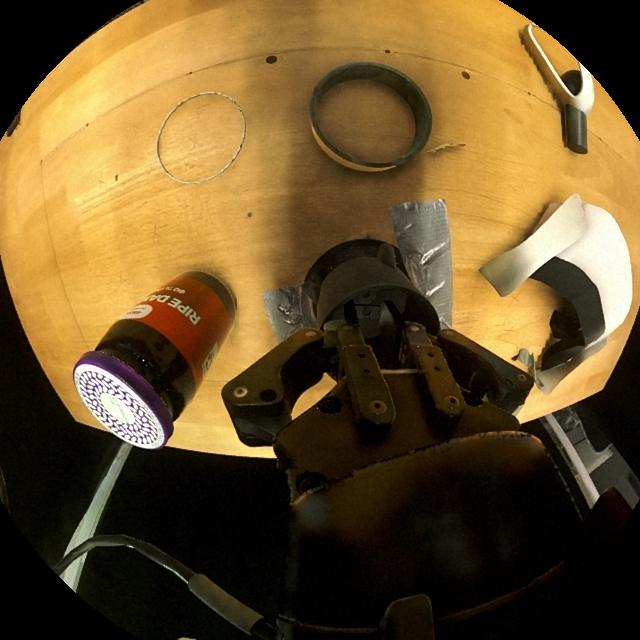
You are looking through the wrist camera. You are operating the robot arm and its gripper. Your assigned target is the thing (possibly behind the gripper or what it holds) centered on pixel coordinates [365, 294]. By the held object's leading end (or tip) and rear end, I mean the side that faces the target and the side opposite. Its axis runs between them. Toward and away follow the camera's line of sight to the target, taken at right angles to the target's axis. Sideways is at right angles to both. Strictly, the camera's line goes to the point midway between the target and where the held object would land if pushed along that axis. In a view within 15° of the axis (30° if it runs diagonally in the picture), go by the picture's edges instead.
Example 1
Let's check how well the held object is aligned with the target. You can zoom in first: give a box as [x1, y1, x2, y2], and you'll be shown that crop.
[310, 250, 410, 350]
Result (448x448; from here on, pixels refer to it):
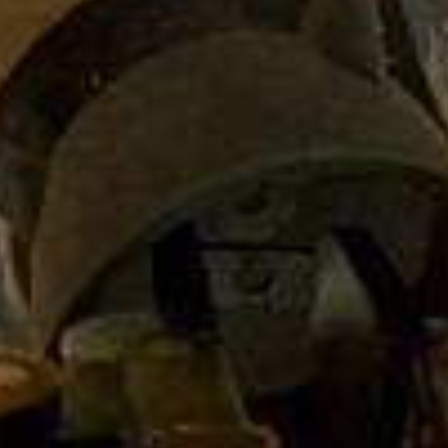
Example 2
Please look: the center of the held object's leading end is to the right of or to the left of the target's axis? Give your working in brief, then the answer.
Leading end at (250, 272), target at (249, 197)
Gap along the axis ≈ 33.5 mm
Pushed straight on, it lands at (220, 192)
Its miss has a component of 25.3 px to the left
Scale that way ≈ 5.54 px/mm
Offset = 25.3 / 5.54 = 4.6 mm
Answer: left
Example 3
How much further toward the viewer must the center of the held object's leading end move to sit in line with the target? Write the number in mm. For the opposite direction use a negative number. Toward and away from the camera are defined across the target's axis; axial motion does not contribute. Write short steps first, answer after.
Leading end at (250, 272), target at (249, 197)
Gap along the axis ≈ 33.5 mm
Pushed straight on, it lands at (220, 192)
Its miss has a component of 16.3 px toward the viewer
Scale that way ≈ 5.12 px/mm
Offset = 16.3 / 5.12 = 3.2 mm
Answer: -3.2
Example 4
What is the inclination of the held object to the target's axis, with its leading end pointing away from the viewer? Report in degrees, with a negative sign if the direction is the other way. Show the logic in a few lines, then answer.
If it were straight, the held object would be seen about 27° from end-on
It's seen about 28° from end-on
Its rear end leans 28 - 27 = 1° away from the viewer, so its leading end points toward the viewer
Answer: -1
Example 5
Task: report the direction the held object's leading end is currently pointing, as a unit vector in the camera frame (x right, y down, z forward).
[0.01, -0.48, 0.88]
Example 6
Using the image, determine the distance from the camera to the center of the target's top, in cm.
20.5 cm
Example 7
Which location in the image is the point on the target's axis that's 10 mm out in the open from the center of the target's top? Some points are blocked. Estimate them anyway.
(259, 219)
